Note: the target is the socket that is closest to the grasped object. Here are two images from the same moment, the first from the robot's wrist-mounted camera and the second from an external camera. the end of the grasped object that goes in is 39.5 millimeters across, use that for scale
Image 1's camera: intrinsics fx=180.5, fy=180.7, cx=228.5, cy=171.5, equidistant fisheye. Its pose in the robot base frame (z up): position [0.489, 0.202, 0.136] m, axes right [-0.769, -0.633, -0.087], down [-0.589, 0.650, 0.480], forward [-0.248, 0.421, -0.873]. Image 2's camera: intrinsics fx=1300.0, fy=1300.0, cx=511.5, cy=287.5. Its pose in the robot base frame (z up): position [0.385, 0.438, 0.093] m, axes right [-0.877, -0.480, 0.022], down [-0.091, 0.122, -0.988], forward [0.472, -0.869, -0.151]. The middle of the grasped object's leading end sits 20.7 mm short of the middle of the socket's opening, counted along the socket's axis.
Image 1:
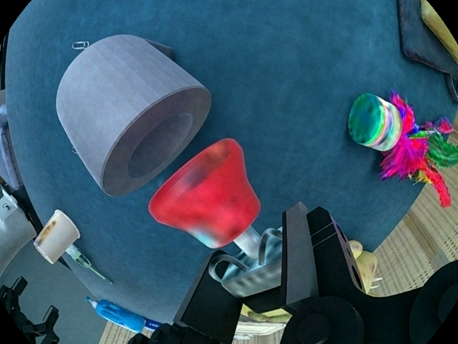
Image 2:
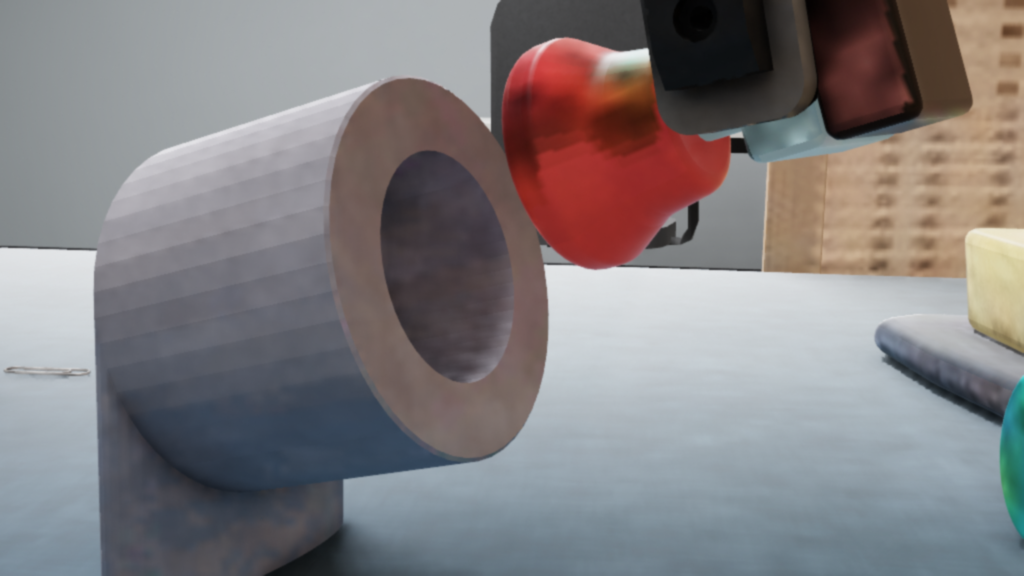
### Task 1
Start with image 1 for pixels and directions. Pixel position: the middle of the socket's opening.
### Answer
(161, 147)

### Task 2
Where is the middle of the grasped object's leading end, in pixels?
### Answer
(189, 172)

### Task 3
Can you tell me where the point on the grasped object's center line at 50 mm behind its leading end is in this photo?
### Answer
(275, 268)

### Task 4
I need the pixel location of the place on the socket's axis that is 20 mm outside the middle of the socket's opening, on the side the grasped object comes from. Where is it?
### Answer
(190, 177)

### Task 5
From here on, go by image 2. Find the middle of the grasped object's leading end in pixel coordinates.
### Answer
(565, 160)

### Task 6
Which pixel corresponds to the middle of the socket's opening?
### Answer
(452, 265)

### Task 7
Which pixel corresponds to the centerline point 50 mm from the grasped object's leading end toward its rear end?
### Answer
(841, 70)

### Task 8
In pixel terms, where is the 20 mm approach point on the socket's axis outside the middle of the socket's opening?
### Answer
(552, 243)

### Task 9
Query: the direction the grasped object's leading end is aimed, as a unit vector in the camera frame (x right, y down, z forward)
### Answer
[-0.80, 0.21, 0.56]

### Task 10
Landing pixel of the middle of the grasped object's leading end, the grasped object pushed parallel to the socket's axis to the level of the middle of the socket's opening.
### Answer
(465, 186)

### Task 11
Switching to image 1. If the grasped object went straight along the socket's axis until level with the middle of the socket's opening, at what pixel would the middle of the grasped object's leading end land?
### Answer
(152, 134)

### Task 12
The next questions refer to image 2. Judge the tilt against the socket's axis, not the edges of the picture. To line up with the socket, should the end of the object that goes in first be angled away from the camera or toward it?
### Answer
toward

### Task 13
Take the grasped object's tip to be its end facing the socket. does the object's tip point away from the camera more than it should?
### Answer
yes

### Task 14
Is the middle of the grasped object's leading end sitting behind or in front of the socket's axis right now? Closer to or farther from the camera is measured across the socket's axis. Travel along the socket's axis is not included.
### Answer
Behind

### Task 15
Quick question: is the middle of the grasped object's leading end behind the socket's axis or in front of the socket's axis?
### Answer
Behind

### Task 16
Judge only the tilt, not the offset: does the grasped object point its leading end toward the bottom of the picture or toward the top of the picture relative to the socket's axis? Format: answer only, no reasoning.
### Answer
Down

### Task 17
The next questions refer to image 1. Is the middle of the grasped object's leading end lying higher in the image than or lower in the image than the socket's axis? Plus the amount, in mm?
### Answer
Higher, 1 mm

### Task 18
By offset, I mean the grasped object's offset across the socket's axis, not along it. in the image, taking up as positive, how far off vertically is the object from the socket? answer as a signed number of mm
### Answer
+1 mm
